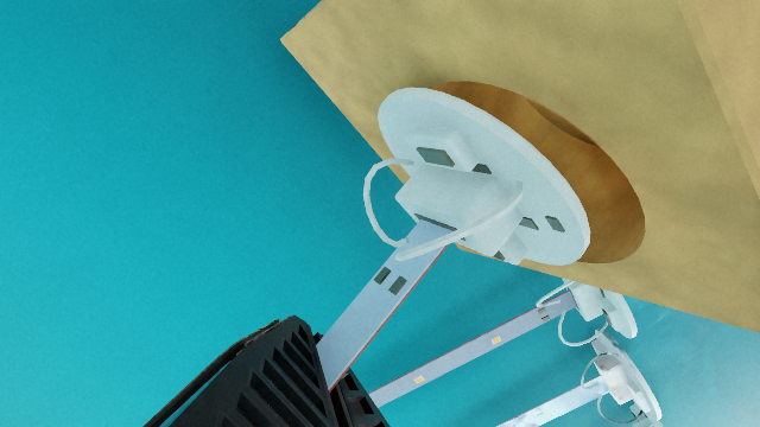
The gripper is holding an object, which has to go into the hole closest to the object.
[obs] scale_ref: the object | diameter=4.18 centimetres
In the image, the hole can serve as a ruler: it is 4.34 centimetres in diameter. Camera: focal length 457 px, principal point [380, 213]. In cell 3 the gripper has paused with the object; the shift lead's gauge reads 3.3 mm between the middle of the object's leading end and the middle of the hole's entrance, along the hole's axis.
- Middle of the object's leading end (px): [478, 177]
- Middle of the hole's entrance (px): [514, 181]
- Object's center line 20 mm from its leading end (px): [406, 265]
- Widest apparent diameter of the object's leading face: 248 px
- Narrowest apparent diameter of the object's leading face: 97 px
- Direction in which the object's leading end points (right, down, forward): [0.64, -0.75, 0.19]
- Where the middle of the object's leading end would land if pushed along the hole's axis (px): [488, 164]
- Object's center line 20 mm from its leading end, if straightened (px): [407, 264]
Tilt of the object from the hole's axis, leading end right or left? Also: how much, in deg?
0°
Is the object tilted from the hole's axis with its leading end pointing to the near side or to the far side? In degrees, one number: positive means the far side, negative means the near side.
-3
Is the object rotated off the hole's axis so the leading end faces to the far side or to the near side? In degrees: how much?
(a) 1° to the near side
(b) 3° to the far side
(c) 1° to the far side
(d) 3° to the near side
d
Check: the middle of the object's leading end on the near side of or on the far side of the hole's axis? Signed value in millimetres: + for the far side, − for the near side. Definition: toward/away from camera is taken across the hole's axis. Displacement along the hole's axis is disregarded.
1
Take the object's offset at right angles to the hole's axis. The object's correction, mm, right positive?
5 mm
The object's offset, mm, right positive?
-5 mm
